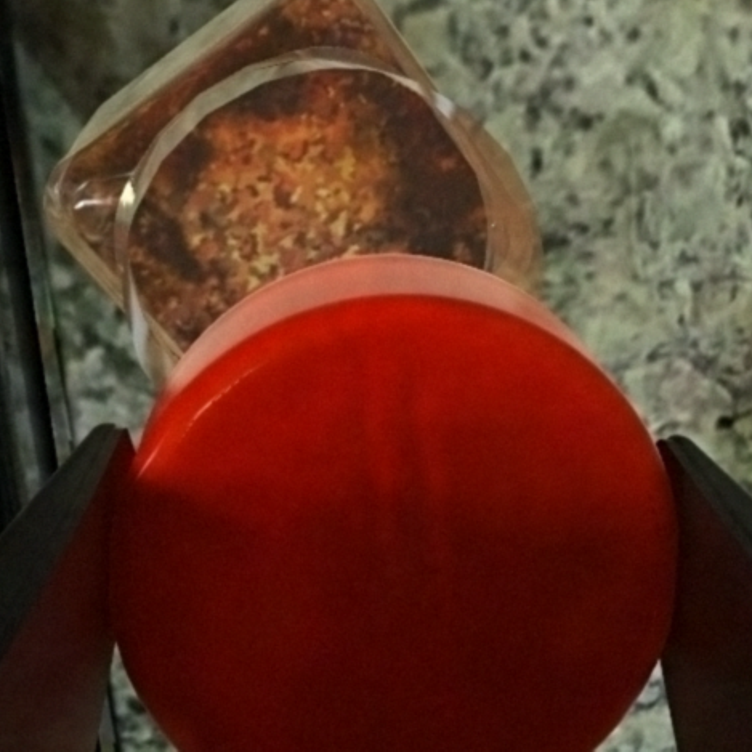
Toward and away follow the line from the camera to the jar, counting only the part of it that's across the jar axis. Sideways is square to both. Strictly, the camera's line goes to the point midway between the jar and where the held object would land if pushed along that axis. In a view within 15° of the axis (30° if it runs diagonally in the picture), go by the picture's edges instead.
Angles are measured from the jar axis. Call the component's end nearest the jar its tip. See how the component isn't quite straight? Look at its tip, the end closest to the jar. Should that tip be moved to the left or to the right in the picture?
Left
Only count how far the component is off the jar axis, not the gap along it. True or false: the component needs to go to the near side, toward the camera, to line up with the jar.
True
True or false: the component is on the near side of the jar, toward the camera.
False
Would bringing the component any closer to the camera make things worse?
No
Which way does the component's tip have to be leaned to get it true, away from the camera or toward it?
Toward
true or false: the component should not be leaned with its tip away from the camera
true
